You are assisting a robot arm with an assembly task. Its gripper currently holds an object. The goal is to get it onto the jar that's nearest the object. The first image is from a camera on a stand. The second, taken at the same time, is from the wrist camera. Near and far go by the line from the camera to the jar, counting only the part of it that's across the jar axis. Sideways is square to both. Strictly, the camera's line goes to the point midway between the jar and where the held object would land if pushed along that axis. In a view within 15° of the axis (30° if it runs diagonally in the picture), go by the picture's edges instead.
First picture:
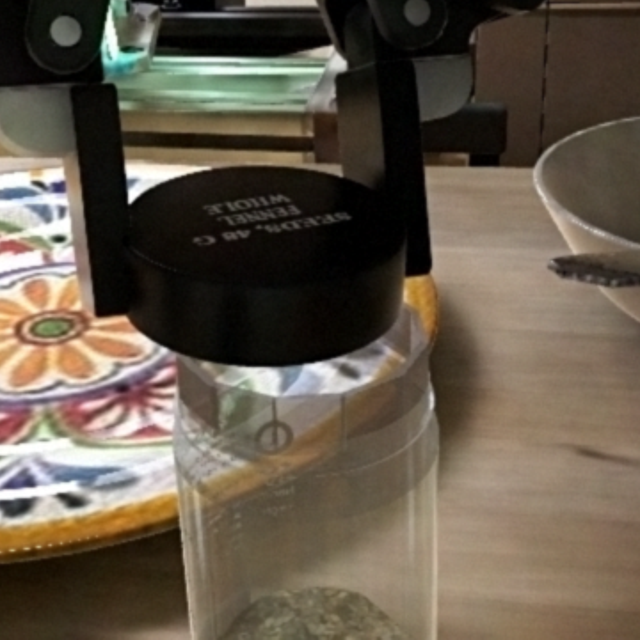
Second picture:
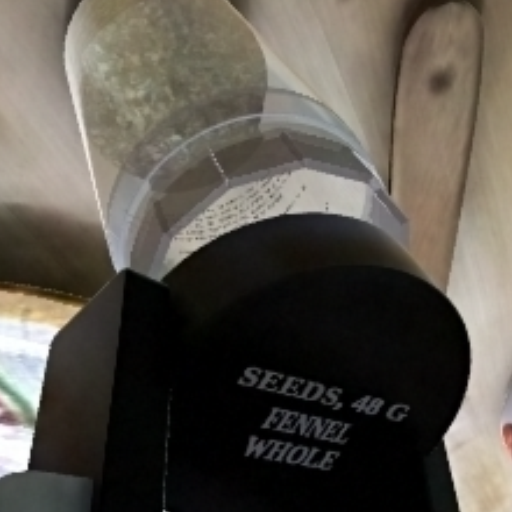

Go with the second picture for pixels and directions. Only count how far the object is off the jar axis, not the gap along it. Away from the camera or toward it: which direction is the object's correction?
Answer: Toward the camera.
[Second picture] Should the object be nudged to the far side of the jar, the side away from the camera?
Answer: No
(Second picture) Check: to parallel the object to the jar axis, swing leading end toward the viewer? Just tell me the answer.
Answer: Yes
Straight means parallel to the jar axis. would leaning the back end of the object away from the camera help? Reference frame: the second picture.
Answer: yes
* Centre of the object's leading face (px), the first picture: (261, 291)
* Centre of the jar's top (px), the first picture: (300, 332)
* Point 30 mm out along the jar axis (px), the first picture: (293, 160)
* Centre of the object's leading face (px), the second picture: (281, 355)
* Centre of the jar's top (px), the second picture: (282, 288)
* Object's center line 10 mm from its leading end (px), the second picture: (304, 401)
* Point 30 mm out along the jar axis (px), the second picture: (371, 449)
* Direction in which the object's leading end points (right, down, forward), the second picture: [-0.29, -0.51, 0.81]
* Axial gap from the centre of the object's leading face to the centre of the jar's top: 4.6 mm
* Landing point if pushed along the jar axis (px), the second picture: (271, 334)
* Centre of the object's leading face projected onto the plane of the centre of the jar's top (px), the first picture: (263, 315)
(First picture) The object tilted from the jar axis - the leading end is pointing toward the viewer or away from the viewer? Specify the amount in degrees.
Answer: Away, 1.7 deg
